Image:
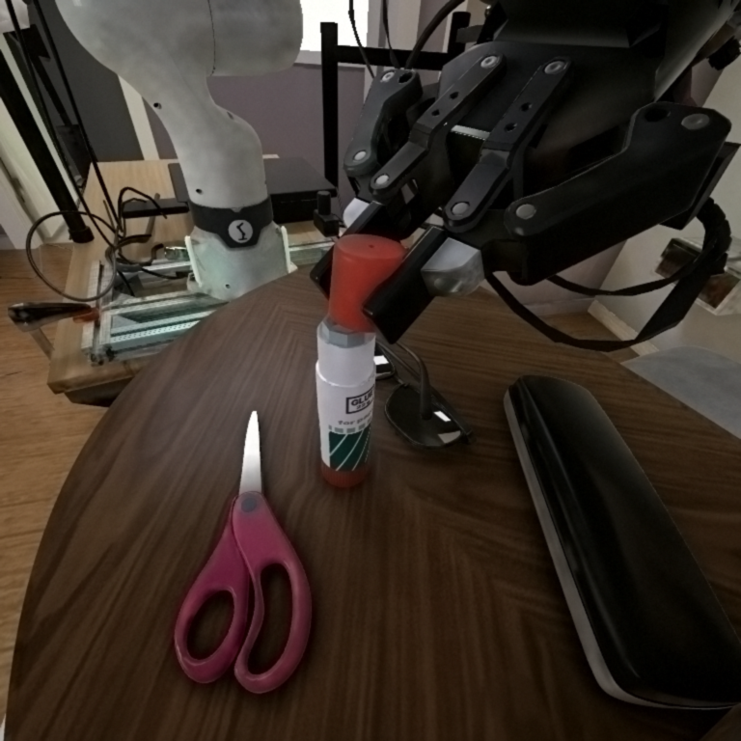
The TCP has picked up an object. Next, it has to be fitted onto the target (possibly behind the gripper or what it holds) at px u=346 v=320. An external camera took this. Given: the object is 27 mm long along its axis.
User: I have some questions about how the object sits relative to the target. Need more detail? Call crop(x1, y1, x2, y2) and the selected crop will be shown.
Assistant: crop(290, 230, 420, 360)
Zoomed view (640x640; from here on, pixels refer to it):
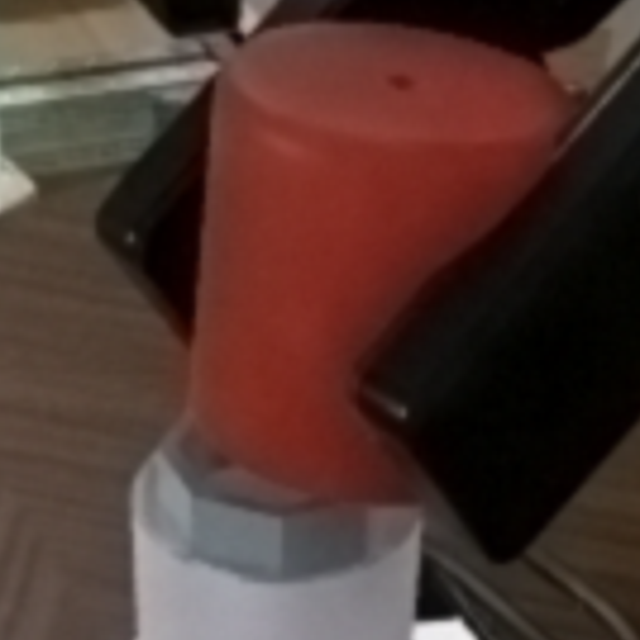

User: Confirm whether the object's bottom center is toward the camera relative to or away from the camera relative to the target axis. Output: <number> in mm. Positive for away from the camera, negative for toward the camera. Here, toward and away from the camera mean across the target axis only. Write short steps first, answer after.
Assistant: Bottom at (359, 415), target at (278, 446)
Gap along the axis ≈ 3.4 mm
Pushed straight on, it lands at (357, 451)
Its miss has a component of 2.3 px toward the camera
Scale that way ≈ 7.12 px/mm
Offset = 2.3 / 7.12 = 0.3 mm
Answer: -0.3

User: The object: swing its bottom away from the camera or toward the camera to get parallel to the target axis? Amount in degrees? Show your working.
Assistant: If it were straight, the object would be seen about 57° from end-on
It's seen about 61° from end-on
Its tail end leans 61 - 57 = 4° away from the camera, so its bottom points toward the camera
Answer: away, 4°

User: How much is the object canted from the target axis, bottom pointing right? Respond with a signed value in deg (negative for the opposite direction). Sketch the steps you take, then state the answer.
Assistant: Bottom at (359, 415)
20 mm back along its center line: (393, 171)
If it were straight, that would be at (370, 176)
The difference has a component of 23.4 px right
At about 14.18 px/mm, that's 23.4 / 14.18 = 1.7 mm
Its tail end leans asin(1.7 / 20) = 5° that way, so its bottom points left
Answer: -5
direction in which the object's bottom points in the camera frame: [-0.14, 0.78, 0.61]
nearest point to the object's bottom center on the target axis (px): (278, 410)
